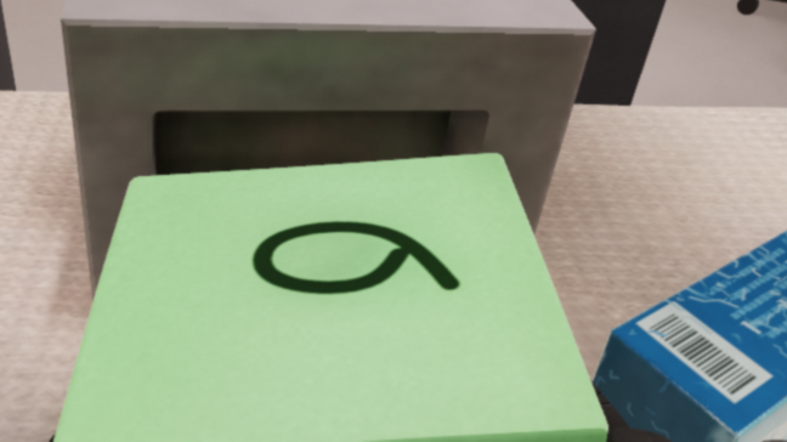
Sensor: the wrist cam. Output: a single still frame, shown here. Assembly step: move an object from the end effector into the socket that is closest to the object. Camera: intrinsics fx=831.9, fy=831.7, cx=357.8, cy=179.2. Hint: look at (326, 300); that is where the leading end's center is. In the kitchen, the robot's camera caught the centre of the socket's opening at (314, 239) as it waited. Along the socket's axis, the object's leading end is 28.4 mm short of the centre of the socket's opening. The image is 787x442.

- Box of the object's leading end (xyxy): [127, 149, 501, 425]
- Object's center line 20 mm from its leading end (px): (328, 368)
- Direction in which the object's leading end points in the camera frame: [-0.06, -0.53, 0.85]
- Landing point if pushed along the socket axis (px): (309, 216)
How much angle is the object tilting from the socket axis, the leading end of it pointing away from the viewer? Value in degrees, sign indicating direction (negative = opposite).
+6
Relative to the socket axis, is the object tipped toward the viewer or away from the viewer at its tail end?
Toward
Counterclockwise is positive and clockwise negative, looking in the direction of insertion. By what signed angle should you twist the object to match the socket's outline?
-7°
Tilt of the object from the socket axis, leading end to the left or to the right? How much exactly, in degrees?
6° right
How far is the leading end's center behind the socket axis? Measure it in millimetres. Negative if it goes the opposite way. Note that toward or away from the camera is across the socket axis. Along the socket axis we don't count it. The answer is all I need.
-7.6
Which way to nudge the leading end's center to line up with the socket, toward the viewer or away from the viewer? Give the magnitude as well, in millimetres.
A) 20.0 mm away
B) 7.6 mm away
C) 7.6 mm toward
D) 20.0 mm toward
B
